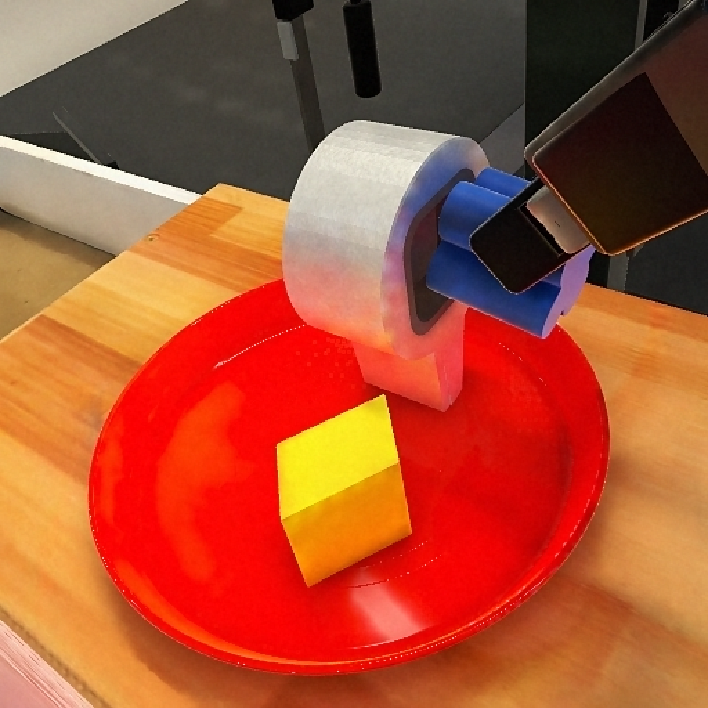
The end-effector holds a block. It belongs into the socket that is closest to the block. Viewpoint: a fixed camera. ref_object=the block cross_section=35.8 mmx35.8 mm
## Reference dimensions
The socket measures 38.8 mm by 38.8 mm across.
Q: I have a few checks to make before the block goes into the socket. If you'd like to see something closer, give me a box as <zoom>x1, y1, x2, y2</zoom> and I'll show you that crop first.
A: <zoom>340, 50, 670, 380</zoom>
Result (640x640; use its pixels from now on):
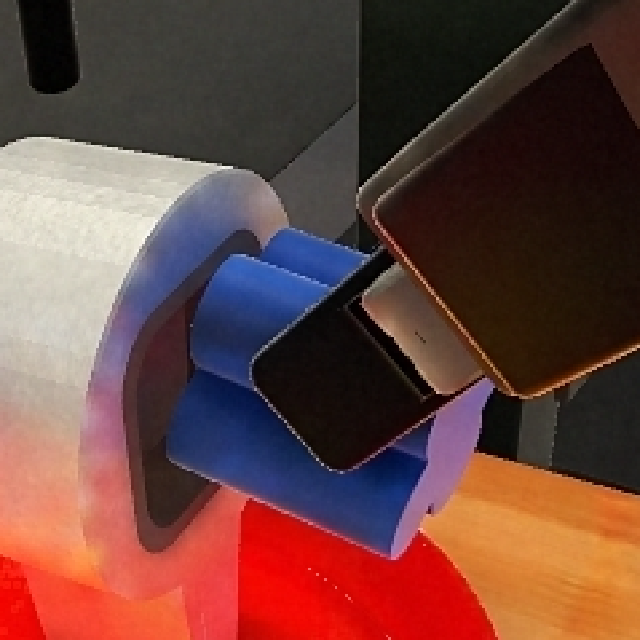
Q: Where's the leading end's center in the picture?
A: [231, 345]
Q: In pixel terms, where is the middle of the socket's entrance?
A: [201, 394]
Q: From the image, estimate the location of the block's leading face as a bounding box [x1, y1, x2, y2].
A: [156, 215, 304, 478]
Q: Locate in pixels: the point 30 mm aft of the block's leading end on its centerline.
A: [402, 413]
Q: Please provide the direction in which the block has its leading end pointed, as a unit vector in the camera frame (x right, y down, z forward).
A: [-0.82, -0.42, 0.39]
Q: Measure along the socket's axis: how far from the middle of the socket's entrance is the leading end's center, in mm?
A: 4.7 mm
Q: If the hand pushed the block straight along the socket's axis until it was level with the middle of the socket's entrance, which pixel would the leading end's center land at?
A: [205, 339]
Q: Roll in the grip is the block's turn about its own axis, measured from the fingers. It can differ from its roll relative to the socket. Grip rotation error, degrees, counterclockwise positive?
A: -8°
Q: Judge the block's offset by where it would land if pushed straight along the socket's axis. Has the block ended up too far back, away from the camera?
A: No
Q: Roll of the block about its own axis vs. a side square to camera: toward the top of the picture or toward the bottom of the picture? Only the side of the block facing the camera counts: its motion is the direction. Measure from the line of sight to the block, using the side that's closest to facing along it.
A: Down
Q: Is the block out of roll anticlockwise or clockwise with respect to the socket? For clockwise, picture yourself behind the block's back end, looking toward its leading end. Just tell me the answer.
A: Clockwise
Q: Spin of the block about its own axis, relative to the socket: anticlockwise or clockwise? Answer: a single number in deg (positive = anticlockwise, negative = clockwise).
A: -15
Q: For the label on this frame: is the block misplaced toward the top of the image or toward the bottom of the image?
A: Top
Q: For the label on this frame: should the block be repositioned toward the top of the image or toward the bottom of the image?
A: Bottom
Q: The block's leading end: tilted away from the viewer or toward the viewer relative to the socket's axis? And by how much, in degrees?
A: Toward, 5°
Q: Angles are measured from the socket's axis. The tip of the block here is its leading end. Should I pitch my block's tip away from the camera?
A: Yes.
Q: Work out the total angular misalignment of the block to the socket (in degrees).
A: 9°
